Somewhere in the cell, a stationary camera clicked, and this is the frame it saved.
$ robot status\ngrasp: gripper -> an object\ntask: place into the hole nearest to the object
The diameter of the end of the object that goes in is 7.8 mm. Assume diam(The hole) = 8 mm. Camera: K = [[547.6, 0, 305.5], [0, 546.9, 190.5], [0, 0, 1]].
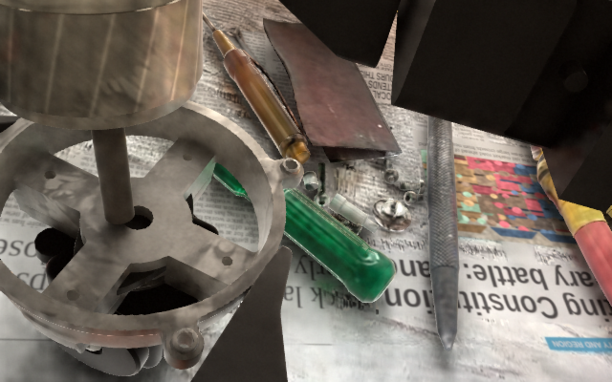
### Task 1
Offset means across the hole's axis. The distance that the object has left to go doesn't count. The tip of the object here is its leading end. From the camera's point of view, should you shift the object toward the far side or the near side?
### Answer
The far side
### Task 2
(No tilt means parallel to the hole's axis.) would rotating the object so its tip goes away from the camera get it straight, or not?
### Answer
yes
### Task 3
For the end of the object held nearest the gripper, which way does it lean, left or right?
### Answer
left
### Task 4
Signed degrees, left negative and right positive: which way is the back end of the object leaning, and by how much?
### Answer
-6°
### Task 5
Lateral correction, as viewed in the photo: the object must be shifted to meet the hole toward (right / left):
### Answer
Right
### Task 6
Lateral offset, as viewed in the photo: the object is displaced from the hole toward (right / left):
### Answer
Left
